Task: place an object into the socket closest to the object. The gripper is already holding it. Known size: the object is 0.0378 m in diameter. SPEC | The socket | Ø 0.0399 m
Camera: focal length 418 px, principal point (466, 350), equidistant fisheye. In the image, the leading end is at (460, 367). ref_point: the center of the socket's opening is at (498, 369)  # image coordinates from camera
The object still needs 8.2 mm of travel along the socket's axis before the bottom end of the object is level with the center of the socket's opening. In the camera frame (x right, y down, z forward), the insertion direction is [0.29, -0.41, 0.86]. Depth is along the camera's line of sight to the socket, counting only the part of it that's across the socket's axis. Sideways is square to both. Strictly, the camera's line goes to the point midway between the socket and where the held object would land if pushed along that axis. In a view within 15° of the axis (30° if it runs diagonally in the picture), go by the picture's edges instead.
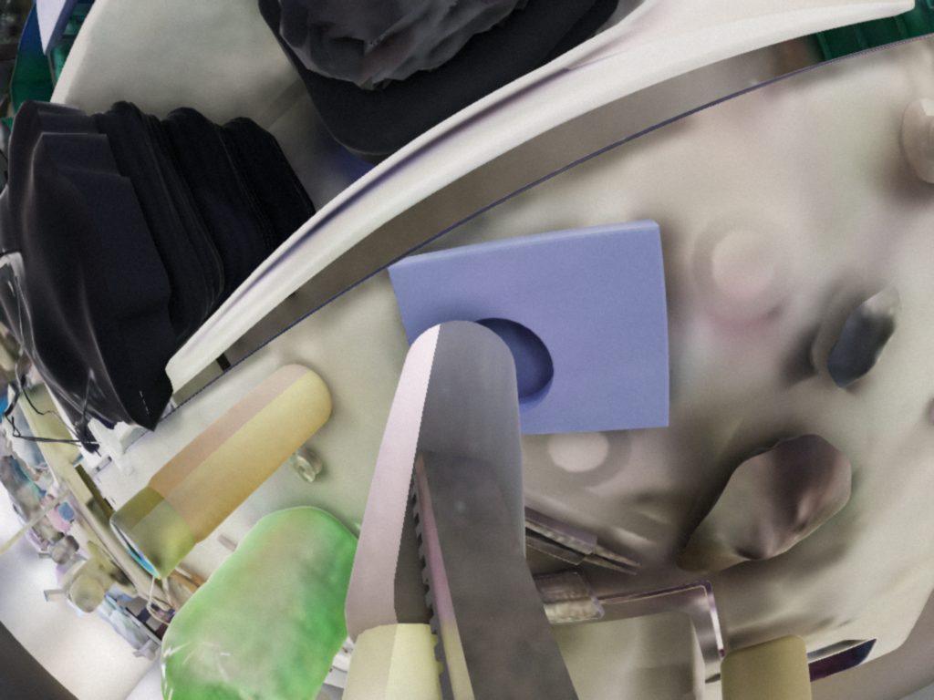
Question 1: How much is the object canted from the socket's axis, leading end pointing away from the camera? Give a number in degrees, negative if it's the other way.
7

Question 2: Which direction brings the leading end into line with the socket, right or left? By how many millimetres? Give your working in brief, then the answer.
Leading end at (460, 367), socket at (498, 369)
Gap along the axis ≈ 8.2 mm
Pushed straight in, it lands at (467, 357)
Its miss has a component of 33.3 px left
Scale that way ≈ 2.74 px/mm
Offset = 33.3 / 2.74 = 12.2 mm
Final answer: 12.2 mm right

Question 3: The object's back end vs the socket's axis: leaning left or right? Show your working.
Leading end at (460, 367)
50 mm back along its center line: (450, 461)
If it were straight, that would be at (401, 455)
The difference has a component of 45.6 px right
At about 3.98 px/mm, that's 45.6 / 3.98 = 11.5 mm
Its back end leans asin(11.5 / 50) = 13° that way, so its leading end points left
Final answer: right
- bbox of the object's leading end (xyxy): [409, 319, 512, 410]
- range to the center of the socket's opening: 15.2 cm
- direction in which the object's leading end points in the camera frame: [0.04, -0.43, 0.90]
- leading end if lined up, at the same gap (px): (493, 380)
